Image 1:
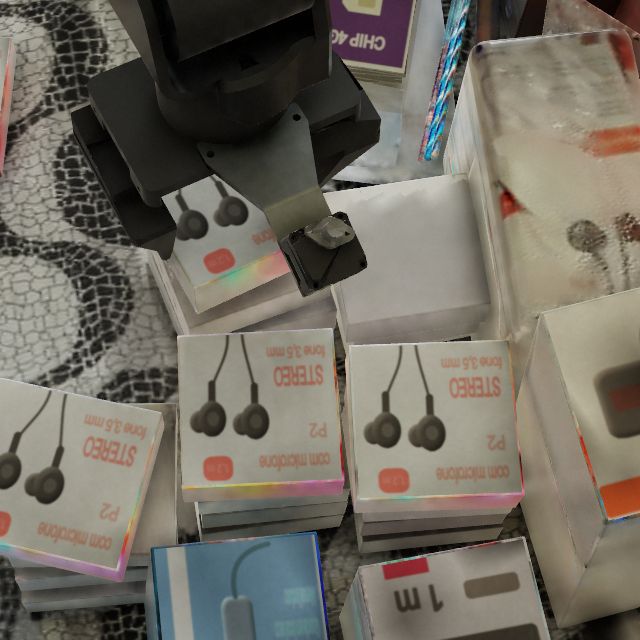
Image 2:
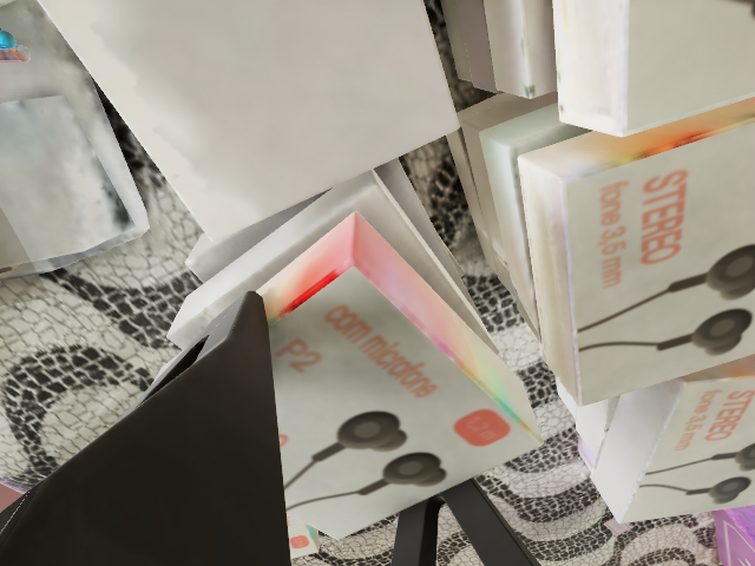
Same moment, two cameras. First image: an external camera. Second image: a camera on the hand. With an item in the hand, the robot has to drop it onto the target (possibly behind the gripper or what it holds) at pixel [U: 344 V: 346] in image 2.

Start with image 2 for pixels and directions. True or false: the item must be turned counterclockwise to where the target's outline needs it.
False
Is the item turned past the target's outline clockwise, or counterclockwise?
counterclockwise
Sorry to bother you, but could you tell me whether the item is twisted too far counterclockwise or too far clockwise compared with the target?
Counterclockwise
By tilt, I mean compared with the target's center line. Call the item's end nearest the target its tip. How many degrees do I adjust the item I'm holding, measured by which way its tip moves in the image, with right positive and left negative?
-6°
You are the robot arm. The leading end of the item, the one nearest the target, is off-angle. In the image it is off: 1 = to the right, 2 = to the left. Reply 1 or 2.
1
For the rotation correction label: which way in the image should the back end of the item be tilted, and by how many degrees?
Right, 6°
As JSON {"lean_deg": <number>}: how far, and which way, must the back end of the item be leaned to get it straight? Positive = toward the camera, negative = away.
{"lean_deg": 5}
